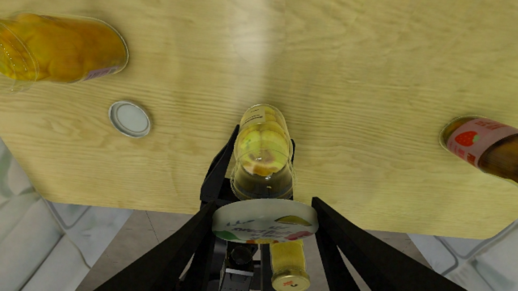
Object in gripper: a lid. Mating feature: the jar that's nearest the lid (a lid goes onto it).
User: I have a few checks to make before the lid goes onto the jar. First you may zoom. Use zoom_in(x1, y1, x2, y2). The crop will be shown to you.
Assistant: zoom_in(150, 40, 390, 280)
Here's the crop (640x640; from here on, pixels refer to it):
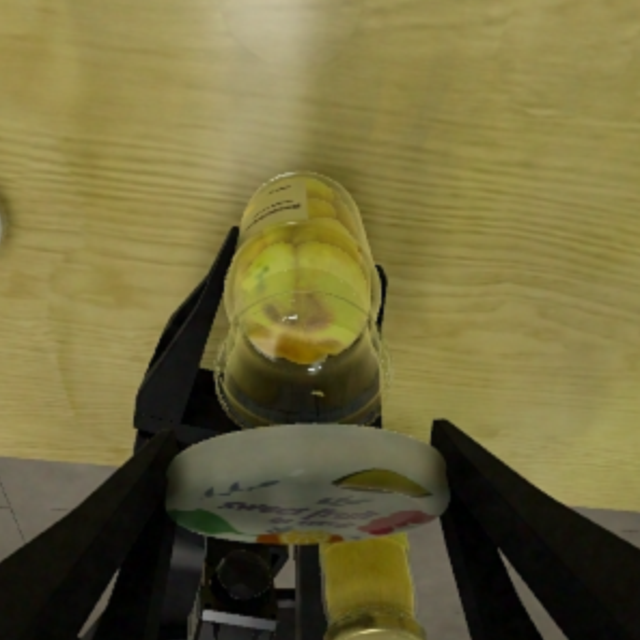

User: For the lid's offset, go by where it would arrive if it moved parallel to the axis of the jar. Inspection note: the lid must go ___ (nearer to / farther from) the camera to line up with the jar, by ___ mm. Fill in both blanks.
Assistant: Farther from, 11.6 mm

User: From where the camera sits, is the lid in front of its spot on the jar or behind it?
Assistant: in front

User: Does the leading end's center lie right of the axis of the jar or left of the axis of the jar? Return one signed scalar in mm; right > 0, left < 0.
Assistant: 0.2

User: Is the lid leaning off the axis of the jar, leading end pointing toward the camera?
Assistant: yes

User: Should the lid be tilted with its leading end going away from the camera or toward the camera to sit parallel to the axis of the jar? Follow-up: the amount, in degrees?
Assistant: away, 20.9°

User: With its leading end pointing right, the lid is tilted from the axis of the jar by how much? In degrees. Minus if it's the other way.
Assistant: -1.0

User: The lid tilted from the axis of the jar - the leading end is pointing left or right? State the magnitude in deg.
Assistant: left, 1.0°

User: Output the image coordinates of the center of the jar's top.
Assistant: (303, 388)

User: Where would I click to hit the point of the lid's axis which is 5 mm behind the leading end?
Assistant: (306, 499)

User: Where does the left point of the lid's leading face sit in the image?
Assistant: (170, 478)

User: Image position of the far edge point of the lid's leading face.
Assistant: (305, 508)

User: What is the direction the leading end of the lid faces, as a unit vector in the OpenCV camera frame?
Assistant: [-0.02, -0.79, 0.62]

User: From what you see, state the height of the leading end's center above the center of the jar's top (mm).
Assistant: 39.5 mm

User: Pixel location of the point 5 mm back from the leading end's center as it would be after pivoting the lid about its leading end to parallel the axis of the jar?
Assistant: (306, 495)

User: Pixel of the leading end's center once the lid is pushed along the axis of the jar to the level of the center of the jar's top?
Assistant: (303, 358)
